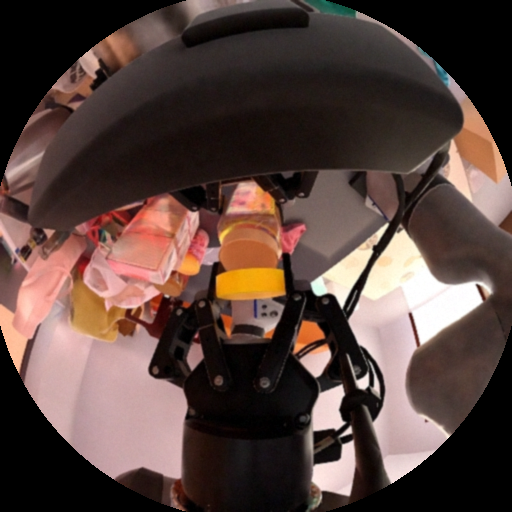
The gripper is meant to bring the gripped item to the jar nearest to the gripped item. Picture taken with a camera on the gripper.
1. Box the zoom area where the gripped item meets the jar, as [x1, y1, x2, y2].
[180, 200, 320, 340]
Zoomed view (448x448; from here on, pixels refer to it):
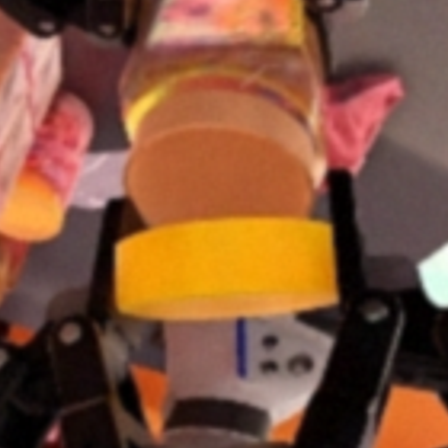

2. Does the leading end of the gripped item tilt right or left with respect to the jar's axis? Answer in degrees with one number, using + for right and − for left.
-10.0

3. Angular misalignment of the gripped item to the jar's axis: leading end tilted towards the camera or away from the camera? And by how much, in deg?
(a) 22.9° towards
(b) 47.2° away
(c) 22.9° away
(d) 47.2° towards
a

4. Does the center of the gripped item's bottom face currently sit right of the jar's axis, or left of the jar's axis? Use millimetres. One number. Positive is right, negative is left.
4.9

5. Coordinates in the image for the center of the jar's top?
(218, 195)

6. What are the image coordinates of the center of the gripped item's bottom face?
(230, 247)

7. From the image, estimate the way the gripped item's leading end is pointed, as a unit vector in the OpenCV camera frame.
[-0.07, -0.95, 0.31]

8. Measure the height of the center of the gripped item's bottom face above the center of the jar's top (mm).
17.4

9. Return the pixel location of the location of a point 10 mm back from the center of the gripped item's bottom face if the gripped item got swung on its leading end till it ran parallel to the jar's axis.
(226, 280)

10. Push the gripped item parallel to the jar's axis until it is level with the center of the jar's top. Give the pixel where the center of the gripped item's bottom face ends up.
(235, 195)

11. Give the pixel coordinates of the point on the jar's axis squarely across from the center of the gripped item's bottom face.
(211, 246)
